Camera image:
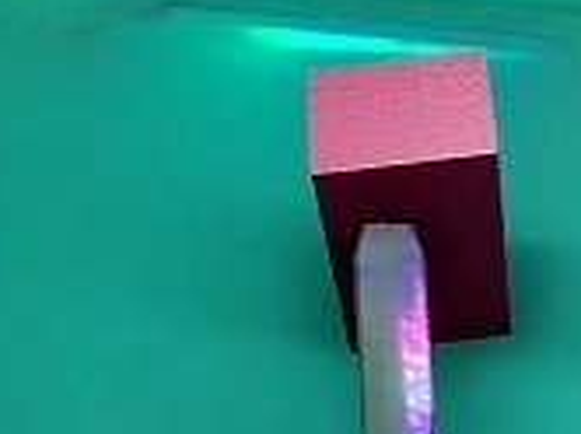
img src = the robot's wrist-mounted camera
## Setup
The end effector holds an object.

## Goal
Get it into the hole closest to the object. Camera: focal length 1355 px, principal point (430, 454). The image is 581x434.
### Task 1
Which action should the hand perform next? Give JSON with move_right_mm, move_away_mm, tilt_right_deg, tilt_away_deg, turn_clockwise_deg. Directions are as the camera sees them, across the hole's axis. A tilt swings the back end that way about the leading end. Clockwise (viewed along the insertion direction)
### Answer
{"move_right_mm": -0.1, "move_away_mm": 1.5, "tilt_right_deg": 0, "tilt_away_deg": -2, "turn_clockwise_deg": -6}
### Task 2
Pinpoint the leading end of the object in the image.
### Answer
(386, 227)
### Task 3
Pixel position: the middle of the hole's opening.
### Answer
(386, 229)
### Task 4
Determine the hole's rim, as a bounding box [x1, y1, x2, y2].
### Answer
[346, 217, 425, 240]
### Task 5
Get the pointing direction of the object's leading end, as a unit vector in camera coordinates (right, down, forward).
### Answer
[-0.06, -0.82, 0.57]
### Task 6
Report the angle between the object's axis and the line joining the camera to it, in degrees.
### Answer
46°
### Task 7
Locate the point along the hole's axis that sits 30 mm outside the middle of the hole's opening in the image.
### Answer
(394, 349)
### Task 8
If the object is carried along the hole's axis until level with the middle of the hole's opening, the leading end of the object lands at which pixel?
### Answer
(386, 223)
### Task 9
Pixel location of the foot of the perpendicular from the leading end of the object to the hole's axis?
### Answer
(386, 234)
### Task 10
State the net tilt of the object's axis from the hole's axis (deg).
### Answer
2°
